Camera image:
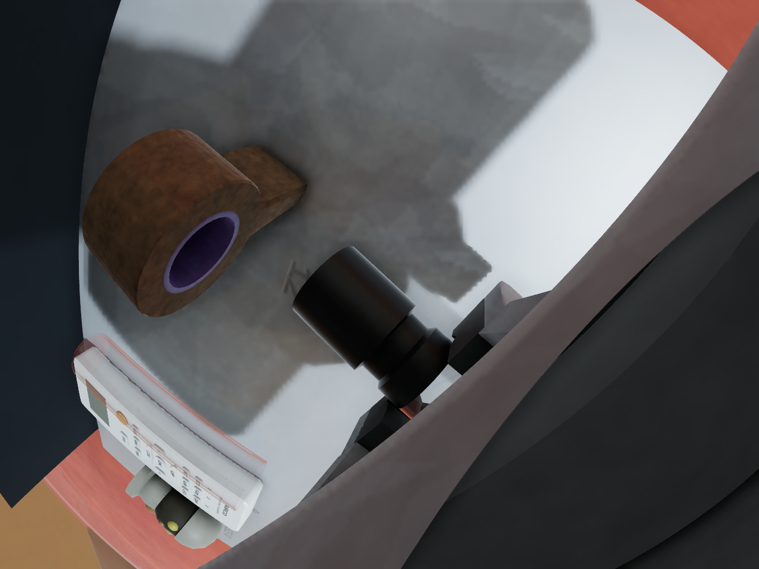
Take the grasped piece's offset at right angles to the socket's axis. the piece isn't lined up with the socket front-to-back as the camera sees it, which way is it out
back, away from the camera
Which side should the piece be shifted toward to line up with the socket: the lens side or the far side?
the lens side
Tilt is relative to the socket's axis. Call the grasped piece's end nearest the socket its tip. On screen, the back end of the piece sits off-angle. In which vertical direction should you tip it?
Up
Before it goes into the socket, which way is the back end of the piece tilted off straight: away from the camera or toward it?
The back end is tilted 6° toward the camera.
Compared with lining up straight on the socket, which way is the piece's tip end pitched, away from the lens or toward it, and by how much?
Away from the lens, 6°
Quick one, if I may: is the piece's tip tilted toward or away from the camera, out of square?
Away
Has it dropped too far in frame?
No
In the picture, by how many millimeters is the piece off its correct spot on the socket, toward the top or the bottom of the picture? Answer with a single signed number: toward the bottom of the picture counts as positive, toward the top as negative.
-13.2 mm
